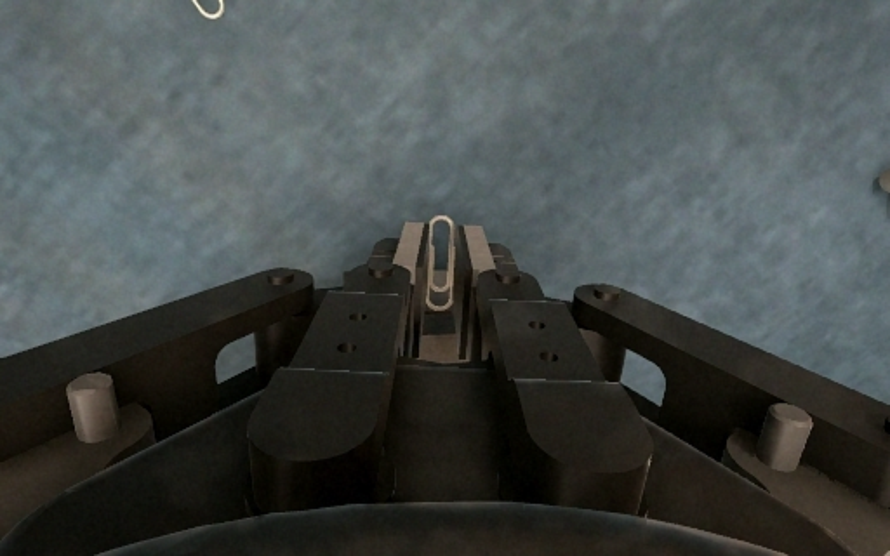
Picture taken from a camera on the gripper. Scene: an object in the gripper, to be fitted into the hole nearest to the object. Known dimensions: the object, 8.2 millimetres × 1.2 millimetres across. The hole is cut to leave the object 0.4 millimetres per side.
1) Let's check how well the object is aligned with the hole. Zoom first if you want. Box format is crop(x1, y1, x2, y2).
crop(350, 200, 530, 380)
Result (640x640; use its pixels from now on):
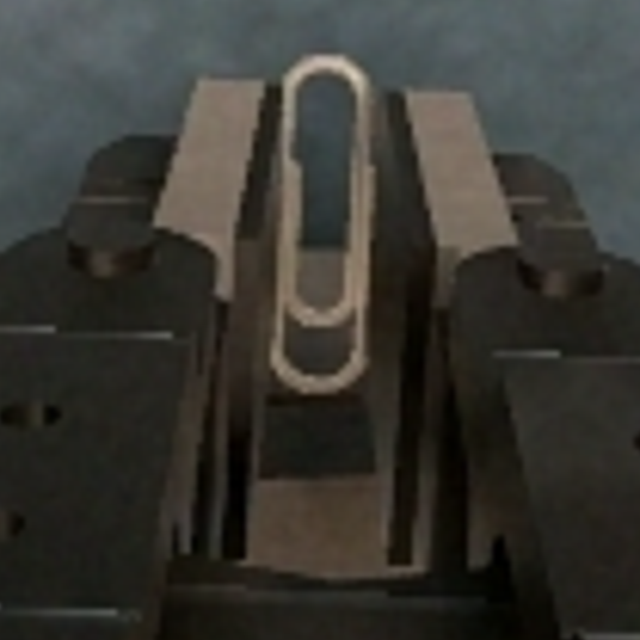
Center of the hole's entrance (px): [314, 399]
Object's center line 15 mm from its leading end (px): [325, 221]
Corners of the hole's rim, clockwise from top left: [259, 395], [364, 392], [369, 403], [262, 406]
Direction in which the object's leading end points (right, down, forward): [-0.06, 0.93, 0.37]
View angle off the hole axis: 64°
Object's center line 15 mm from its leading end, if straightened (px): [325, 221]
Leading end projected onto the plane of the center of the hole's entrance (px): [313, 420]

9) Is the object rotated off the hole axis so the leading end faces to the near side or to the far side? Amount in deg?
0°

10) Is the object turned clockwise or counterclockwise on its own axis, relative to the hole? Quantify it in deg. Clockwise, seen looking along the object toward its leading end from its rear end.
Unclear from this view: probably between 25° clockwise and 4° counterclockwise. A closer look or another angle would help.

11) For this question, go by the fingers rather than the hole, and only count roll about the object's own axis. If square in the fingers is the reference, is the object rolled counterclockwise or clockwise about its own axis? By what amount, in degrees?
Hard to tell from this view: somewhere between 9° clockwise and 21° counterclockwise. A closer look or another angle would help.

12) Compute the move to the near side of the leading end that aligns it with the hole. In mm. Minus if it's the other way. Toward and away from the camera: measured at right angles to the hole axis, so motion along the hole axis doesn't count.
-4.0
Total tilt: 0°
